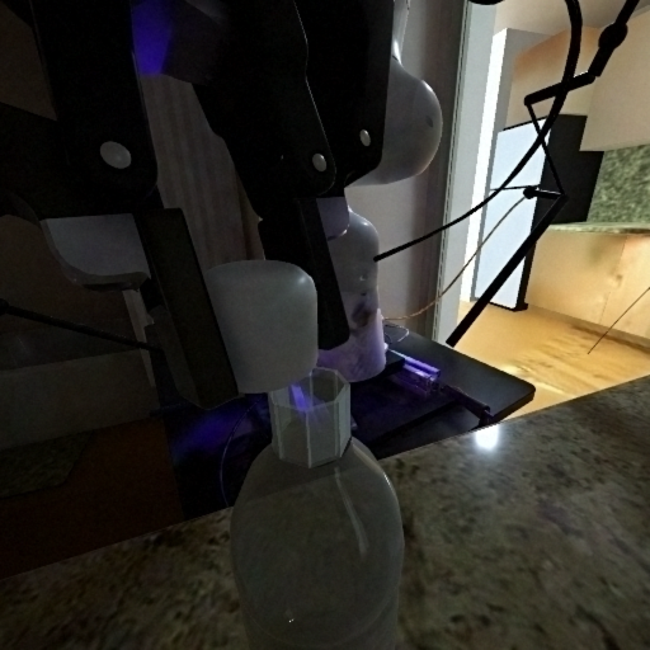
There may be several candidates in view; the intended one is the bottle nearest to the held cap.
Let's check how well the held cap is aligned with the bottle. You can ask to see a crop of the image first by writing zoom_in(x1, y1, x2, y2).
zoom_in(100, 220, 400, 520)
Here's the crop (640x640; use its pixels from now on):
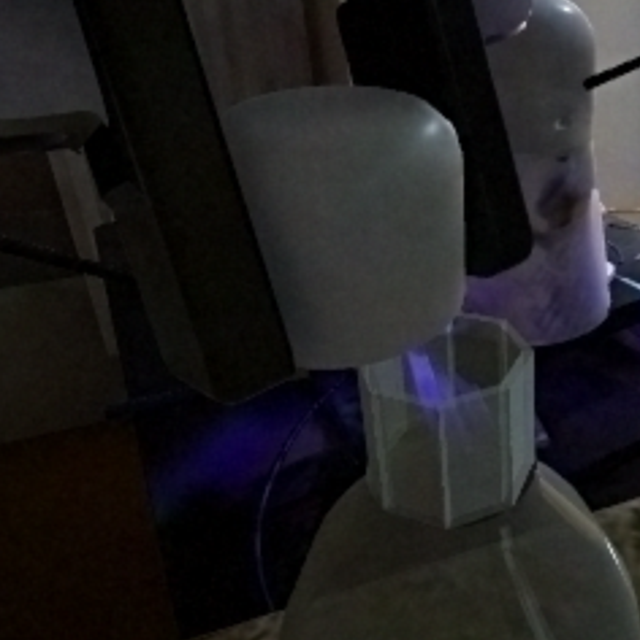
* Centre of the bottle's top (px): (444, 352)
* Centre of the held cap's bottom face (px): (346, 293)
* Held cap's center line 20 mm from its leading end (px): (331, 137)
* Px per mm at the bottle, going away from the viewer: 4.2
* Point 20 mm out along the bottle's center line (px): (433, 209)
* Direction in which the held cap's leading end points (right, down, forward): [-0.02, 0.88, 0.47]
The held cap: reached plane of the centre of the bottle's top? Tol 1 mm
No
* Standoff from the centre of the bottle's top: 10.5 mm
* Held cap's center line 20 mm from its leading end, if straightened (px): (325, 131)
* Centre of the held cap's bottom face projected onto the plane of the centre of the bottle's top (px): (356, 366)
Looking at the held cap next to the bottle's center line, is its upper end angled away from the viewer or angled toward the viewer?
Toward
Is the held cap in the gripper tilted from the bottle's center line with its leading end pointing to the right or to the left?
Left
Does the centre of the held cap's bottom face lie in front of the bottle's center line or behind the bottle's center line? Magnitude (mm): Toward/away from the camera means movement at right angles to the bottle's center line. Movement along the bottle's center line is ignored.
In front, 0.5 mm
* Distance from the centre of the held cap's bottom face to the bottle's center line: 11.4 mm
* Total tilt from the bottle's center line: 7°
